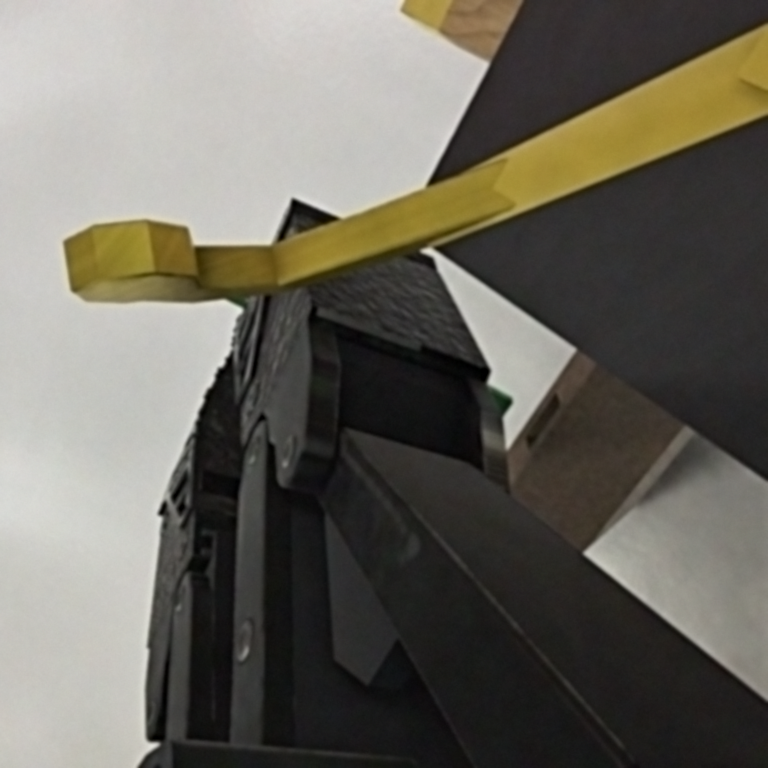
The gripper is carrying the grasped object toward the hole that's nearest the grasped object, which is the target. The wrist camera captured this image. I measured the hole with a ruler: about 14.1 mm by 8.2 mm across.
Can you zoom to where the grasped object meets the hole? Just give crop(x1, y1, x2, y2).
crop(480, 360, 590, 470)
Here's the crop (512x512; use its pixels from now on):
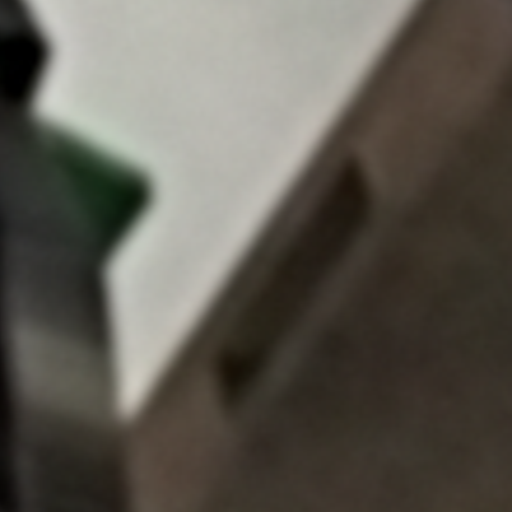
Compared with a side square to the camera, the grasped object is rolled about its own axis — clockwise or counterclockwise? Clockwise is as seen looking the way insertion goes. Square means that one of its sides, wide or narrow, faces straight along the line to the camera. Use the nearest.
clockwise
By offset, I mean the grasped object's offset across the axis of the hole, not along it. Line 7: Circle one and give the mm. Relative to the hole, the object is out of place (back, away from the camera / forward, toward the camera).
Back, away from the camera, 9.4 mm
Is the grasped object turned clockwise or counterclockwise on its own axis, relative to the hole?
clockwise
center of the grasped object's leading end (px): (110, 255)
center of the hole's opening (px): (290, 284)
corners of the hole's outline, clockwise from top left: (356, 144), (378, 207), (224, 427), (209, 356)
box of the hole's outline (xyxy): [209, 144, 378, 427]
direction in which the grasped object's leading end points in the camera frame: [0.89, 0.45, 0.09]
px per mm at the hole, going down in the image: 19.6
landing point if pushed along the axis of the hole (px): (213, 310)
